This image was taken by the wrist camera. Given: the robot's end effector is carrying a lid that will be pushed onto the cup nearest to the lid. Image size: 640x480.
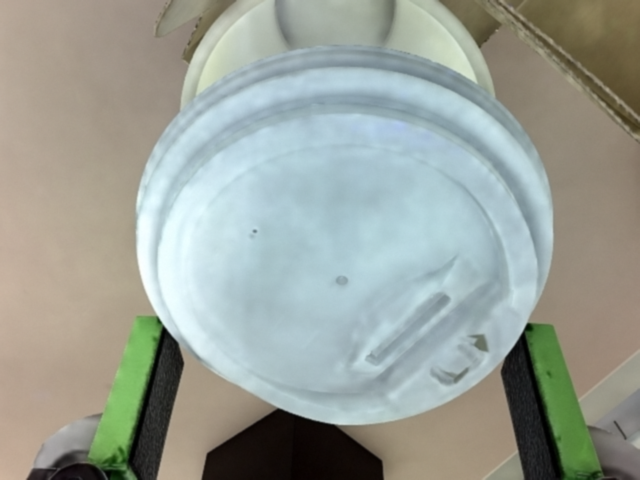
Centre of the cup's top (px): (338, 139)
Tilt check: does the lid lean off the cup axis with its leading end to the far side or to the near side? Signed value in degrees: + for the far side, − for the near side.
-0.3
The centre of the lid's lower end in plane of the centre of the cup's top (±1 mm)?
No
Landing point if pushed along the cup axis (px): (339, 163)
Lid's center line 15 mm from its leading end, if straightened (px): (342, 294)
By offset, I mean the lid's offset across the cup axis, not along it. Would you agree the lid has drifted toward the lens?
No
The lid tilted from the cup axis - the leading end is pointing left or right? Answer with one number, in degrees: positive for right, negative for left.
+0.7
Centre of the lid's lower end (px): (341, 252)
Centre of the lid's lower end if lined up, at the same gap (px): (341, 223)
